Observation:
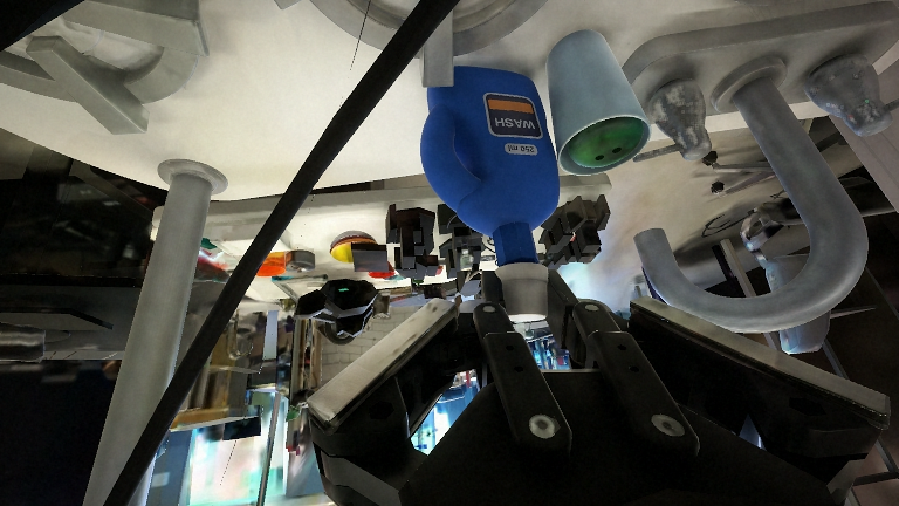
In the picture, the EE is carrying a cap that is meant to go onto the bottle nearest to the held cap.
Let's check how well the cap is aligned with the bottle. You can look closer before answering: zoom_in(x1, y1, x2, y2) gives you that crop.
zoom_in(460, 230, 580, 350)
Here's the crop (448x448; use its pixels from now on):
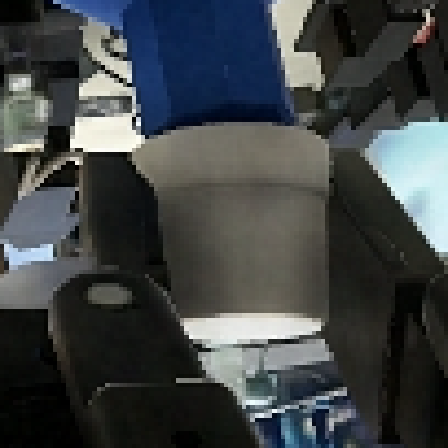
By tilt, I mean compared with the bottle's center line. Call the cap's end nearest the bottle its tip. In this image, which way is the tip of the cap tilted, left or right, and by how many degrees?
Right, 7.3 degrees
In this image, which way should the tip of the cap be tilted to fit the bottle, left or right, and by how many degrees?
Left, 7.3 degrees
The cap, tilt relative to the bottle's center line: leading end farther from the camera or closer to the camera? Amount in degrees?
closer, 1.2°
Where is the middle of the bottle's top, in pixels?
[220, 130]
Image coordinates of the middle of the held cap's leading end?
[227, 152]
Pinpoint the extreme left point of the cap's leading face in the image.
[129, 158]
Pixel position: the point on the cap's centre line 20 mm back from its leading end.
[238, 305]
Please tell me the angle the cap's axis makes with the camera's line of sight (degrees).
73.0°
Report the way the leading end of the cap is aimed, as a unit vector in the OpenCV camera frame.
[0.01, -0.94, 0.35]
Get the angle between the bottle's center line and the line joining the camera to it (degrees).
70.7°
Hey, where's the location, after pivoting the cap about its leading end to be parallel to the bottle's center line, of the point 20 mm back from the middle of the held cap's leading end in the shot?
[258, 302]
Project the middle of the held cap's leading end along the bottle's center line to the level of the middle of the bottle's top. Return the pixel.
[222, 129]
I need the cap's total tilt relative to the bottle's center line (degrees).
7.4°
